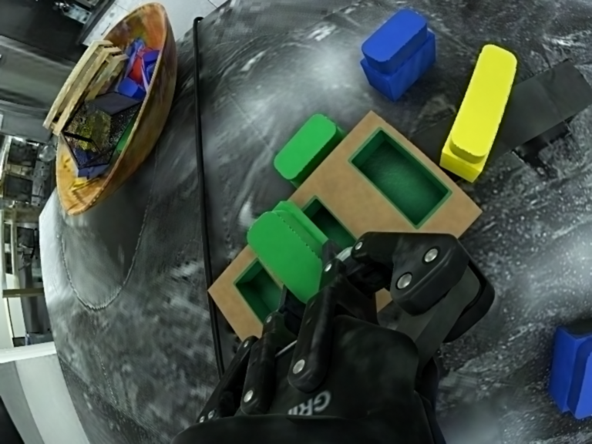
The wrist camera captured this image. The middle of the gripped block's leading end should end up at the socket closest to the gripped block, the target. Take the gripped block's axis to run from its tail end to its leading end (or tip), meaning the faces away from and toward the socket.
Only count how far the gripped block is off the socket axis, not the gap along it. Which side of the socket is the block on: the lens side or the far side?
the far side
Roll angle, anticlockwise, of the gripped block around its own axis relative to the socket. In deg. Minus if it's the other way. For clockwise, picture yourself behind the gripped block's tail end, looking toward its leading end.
0
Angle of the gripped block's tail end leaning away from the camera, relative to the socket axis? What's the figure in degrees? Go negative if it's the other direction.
-6
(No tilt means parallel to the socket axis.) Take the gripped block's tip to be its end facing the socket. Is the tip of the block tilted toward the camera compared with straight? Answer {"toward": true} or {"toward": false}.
{"toward": false}
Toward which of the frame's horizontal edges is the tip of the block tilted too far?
Toward the top edge
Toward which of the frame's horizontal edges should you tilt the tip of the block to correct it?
Toward the bottom edge
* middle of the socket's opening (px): (329, 245)
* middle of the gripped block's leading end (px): (307, 248)
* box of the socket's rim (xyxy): [287, 197, 376, 294]
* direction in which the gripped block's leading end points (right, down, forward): [0.33, -0.08, 0.94]
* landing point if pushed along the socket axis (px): (312, 247)
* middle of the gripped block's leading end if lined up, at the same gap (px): (324, 245)
